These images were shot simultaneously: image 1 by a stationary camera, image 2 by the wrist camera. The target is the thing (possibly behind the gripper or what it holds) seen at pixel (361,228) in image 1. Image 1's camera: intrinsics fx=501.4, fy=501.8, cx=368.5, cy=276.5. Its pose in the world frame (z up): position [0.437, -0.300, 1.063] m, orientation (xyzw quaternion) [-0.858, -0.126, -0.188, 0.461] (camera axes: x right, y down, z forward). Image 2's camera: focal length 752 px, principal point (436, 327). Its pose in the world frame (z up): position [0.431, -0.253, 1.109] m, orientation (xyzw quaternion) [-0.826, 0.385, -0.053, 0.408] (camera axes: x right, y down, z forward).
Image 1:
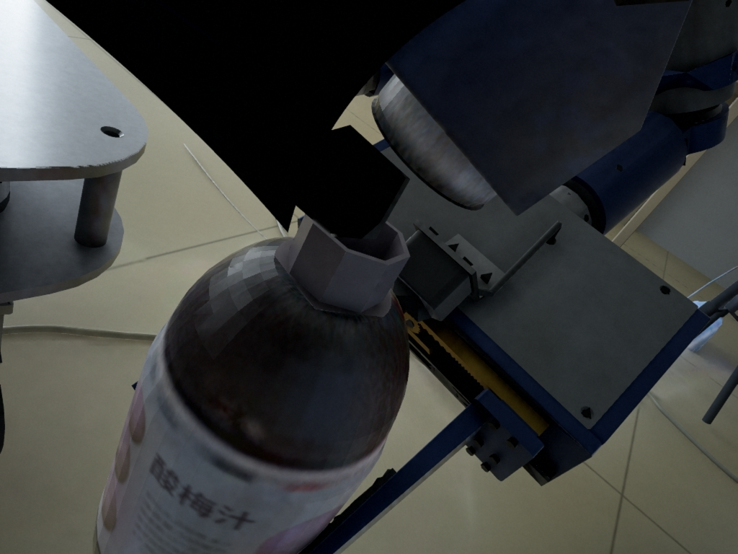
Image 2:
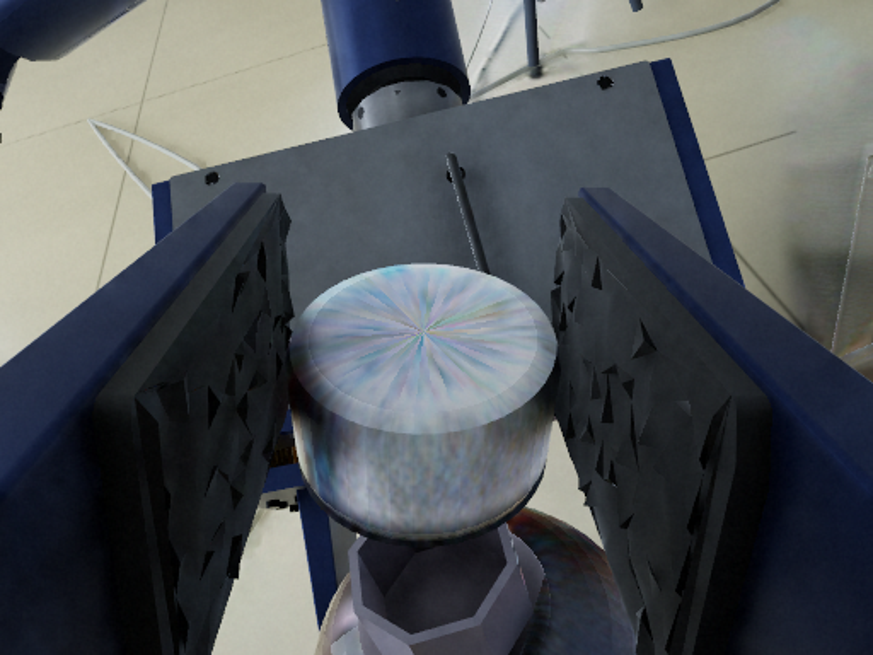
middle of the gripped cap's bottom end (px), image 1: (430, 151)
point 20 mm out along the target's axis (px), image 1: (401, 154)
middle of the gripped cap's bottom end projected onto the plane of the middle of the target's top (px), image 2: (460, 539)
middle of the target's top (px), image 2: (429, 556)
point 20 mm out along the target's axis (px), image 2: (393, 478)
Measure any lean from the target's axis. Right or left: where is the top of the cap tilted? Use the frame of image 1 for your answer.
right
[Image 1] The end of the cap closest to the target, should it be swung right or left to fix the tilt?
It should be swung right.
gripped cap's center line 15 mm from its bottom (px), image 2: (422, 354)
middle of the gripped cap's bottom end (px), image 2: (422, 442)
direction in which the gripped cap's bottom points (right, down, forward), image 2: [0.00, 0.78, 0.62]
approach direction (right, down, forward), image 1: [-0.44, 0.74, 0.51]
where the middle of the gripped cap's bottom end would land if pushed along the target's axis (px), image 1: (379, 240)
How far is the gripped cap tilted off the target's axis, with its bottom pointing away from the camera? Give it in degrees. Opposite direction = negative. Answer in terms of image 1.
+4
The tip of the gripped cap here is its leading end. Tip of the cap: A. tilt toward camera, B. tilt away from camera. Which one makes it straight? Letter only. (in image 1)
A
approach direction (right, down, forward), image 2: [0.23, 0.72, 0.66]
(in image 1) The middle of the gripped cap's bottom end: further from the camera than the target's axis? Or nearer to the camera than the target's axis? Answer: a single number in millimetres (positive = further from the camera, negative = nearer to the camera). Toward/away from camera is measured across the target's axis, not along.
-0.9
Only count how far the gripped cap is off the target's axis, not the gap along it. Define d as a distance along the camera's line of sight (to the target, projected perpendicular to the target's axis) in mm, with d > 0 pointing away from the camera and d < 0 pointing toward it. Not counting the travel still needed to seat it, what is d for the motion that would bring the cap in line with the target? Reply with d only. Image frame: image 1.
0.9
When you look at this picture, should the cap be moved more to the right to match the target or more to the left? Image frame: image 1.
left
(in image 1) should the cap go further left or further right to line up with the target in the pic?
further left
